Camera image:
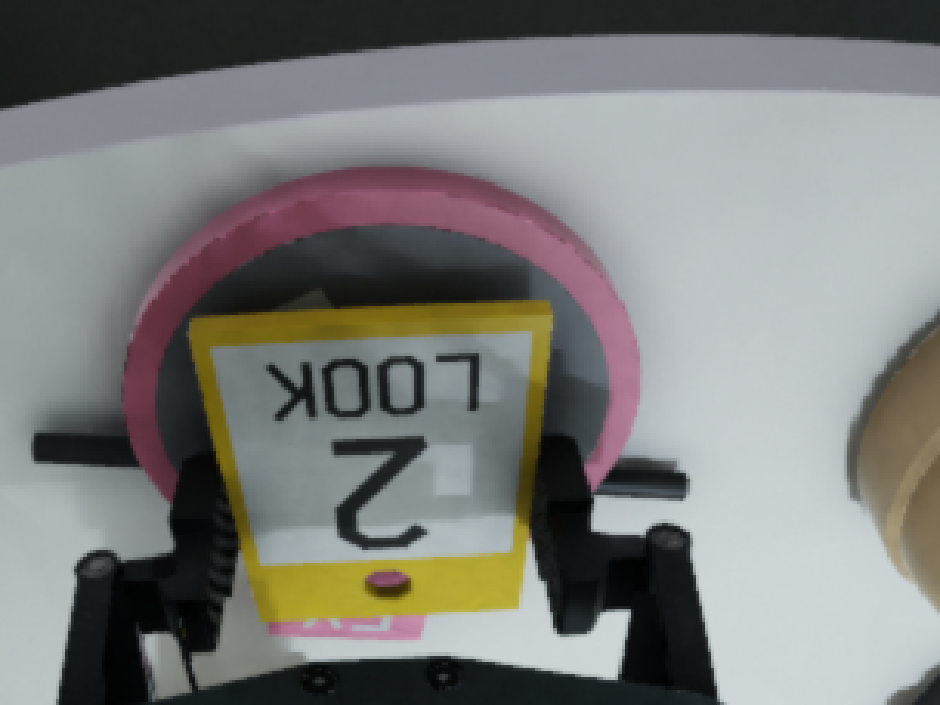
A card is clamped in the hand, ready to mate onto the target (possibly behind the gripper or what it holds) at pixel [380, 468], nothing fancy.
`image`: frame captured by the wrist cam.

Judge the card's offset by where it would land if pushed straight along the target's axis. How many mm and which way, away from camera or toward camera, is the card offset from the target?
6.1 mm toward the camera.

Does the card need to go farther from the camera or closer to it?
Farther from the camera, by 6.1 mm.

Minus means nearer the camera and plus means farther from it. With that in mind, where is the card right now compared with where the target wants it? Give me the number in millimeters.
-6.1 mm
